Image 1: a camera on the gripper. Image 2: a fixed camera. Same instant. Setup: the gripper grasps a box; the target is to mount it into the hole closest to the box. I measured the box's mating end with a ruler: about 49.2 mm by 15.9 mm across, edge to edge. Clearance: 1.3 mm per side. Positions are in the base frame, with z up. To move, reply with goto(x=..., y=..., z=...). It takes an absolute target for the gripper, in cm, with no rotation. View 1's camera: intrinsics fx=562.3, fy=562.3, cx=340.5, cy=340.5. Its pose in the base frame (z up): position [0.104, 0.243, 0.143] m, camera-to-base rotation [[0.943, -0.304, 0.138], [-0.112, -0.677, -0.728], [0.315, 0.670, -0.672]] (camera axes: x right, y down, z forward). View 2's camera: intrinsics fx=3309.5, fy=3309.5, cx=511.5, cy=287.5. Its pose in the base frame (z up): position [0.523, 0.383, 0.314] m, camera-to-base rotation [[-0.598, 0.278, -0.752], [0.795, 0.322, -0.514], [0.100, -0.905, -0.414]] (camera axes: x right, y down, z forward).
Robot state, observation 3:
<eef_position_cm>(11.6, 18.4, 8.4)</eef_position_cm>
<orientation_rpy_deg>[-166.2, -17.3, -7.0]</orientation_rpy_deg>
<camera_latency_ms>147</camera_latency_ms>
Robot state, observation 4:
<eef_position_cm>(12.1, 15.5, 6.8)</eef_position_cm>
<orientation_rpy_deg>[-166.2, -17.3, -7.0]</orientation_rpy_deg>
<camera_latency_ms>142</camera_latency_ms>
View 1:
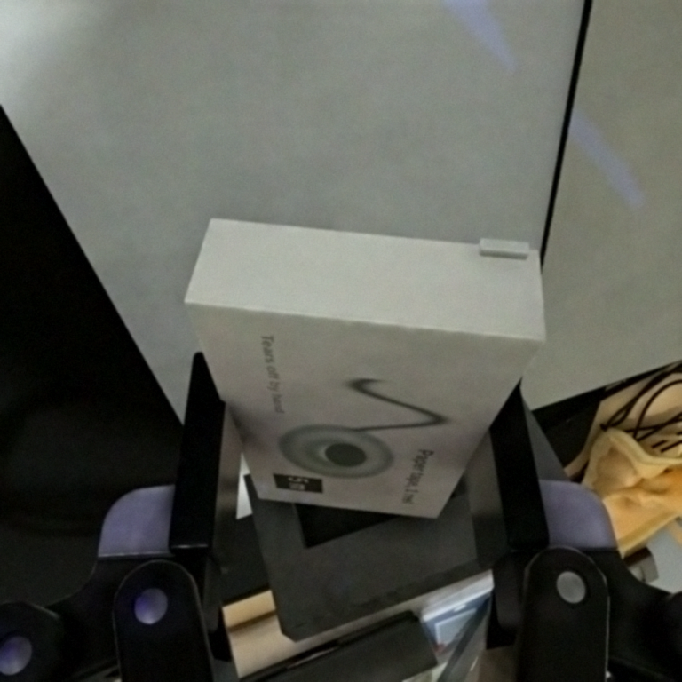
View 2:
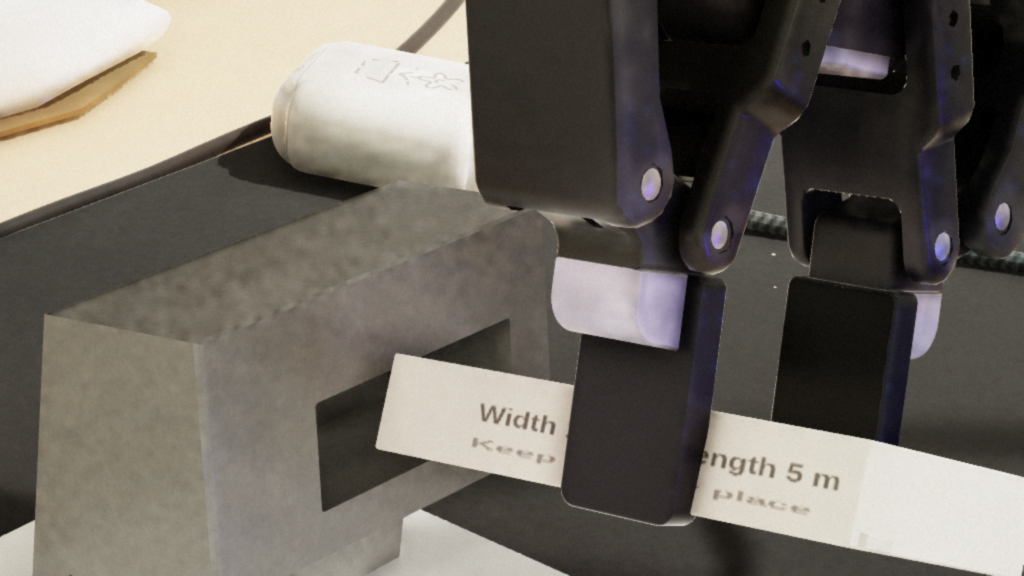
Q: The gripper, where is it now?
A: (12.1, 15.5, 6.8)
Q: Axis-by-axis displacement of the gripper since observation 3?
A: (0.5, -2.9, -1.6)
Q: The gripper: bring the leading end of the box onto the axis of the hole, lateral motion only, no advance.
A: goto(x=12.9, y=15.4, z=7.1)
